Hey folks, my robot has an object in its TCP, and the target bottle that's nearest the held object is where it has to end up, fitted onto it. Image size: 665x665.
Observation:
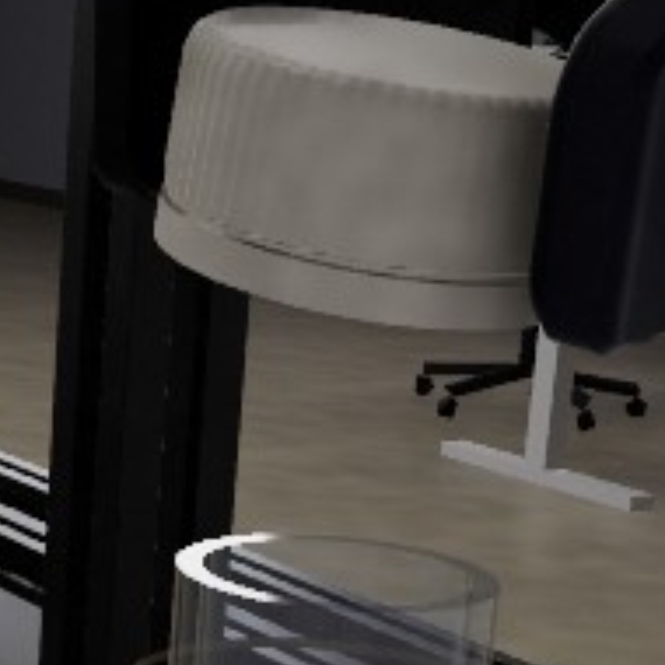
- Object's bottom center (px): (362, 262)
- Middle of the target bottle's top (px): (337, 570)
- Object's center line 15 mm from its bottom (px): (400, 62)
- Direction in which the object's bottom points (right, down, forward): [-0.14, 0.90, 0.41]
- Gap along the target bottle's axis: 23.9 mm
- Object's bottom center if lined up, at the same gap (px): (365, 262)
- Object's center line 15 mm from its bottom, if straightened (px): (380, 57)
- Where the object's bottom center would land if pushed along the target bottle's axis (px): (334, 571)

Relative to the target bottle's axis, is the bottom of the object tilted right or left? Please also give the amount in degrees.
Left, 6 deg

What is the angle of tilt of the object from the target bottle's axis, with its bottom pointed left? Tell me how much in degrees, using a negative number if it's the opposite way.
6

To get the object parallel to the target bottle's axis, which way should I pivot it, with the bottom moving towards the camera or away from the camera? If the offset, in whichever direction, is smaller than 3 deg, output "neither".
Towards
